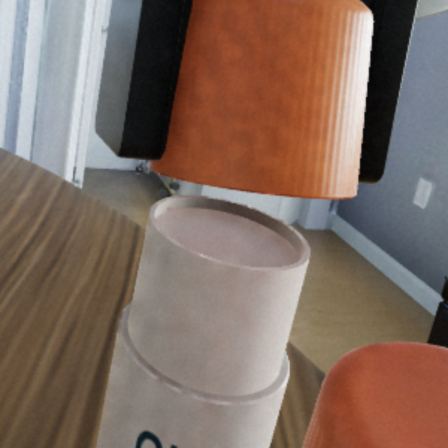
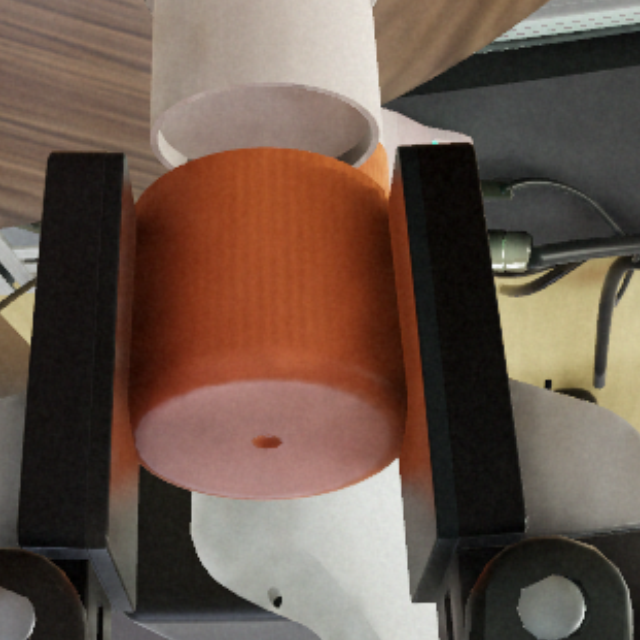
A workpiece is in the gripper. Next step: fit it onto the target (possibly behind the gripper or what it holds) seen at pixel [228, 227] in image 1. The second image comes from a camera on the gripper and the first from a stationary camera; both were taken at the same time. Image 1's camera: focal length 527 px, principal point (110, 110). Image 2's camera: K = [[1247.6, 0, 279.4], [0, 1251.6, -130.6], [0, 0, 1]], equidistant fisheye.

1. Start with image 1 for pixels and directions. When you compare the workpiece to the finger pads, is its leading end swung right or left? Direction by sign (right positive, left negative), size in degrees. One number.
0.6

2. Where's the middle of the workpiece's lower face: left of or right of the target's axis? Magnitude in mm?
1.2 mm right

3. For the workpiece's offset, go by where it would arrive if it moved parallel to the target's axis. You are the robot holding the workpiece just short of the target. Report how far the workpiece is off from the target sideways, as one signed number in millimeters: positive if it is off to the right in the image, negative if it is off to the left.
+1.2 mm

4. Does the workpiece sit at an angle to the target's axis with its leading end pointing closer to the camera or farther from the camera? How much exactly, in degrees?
12.1 deg closer

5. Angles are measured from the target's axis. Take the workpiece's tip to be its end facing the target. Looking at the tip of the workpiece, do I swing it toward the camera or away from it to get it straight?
Away
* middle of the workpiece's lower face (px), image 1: (247, 179)
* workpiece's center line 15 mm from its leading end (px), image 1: (259, 73)
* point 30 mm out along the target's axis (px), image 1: (273, 28)
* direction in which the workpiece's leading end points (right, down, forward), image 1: [-0.11, 0.99, 0.00]
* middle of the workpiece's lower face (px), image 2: (263, 234)
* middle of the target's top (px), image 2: (265, 142)
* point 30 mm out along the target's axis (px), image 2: (272, 422)
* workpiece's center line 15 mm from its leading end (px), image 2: (266, 357)
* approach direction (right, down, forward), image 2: [-0.03, -0.76, 0.65]
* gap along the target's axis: 9.0 mm
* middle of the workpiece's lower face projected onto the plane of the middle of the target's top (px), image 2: (262, 156)
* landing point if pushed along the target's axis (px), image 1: (234, 237)

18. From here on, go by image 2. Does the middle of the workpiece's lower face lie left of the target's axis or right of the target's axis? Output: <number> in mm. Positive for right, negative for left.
-0.4

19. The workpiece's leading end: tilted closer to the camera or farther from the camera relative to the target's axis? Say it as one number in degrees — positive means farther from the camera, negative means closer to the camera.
13.8
